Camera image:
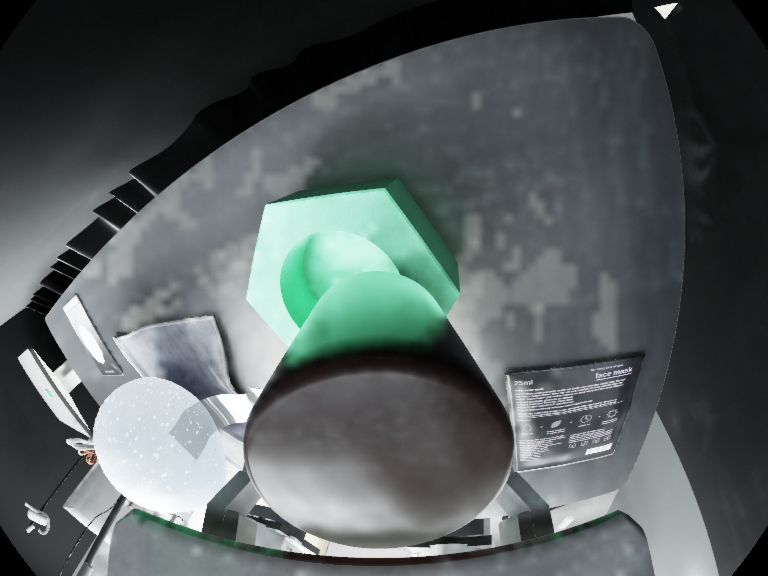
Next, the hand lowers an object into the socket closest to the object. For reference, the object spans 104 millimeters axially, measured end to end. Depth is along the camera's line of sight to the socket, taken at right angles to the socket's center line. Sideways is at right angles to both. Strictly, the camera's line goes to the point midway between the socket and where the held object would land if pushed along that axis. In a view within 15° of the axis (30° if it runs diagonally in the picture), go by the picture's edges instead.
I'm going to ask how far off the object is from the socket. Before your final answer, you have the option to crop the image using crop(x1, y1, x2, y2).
crop(190, 136, 630, 576)
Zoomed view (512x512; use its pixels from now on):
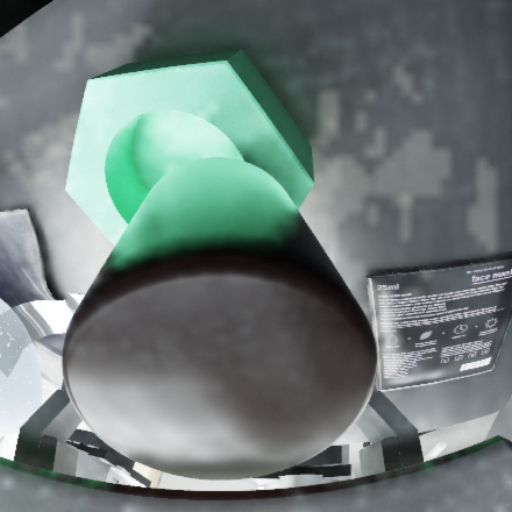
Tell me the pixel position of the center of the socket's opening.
[174, 188]
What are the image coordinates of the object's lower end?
[218, 241]
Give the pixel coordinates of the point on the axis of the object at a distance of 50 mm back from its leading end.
[218, 295]
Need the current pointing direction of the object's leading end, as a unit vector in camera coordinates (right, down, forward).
[-0.02, -0.23, 0.97]
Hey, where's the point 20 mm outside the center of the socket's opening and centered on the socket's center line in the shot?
[161, 207]
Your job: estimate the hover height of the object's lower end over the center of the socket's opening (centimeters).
2.08 cm
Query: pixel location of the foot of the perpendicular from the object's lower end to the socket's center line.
[161, 208]
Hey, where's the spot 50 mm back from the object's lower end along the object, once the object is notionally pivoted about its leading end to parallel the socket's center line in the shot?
[192, 316]
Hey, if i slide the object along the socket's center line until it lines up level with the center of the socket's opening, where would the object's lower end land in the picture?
[225, 218]
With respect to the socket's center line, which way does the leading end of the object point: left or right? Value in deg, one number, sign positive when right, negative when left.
-5
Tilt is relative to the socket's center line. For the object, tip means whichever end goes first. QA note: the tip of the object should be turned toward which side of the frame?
Right
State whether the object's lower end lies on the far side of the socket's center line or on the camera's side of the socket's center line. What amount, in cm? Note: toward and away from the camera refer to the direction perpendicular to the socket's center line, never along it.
far side, 0.32 cm
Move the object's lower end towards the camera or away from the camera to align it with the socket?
towards
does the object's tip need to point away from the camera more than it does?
no
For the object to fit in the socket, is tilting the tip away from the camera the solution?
No
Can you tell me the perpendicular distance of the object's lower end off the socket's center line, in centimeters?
3.22 cm
